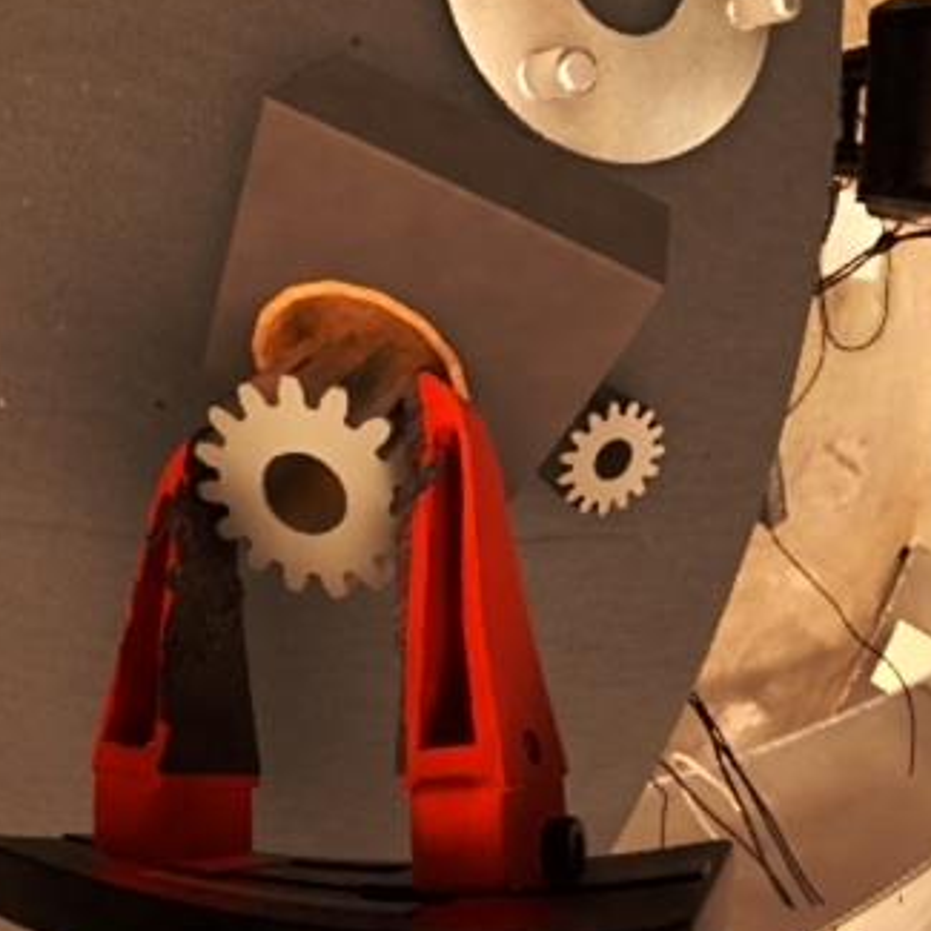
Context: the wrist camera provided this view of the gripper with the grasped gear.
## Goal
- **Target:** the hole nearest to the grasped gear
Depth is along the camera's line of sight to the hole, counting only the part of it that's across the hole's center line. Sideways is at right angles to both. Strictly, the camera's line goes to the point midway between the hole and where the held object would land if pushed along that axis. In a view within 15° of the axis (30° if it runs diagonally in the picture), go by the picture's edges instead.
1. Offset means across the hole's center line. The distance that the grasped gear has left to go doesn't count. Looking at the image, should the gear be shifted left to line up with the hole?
Yes
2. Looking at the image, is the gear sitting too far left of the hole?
No
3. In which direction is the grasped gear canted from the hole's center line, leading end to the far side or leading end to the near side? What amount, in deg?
Far side, 18 degrees
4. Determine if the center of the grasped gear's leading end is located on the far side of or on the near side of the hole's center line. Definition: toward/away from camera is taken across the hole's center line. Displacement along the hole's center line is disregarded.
Near side
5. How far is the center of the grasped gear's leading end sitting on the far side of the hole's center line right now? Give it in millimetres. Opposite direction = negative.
-4.0
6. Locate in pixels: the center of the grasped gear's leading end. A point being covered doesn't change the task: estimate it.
[359, 435]
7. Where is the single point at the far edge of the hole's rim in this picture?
[322, 437]
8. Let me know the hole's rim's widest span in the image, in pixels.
207 px
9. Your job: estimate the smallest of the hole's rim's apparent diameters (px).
144 px
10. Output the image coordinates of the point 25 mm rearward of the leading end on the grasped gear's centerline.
[304, 492]
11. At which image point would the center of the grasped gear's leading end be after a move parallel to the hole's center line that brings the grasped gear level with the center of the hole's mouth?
[388, 385]
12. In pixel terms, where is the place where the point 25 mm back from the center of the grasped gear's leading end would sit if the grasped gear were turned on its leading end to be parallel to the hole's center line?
[302, 528]
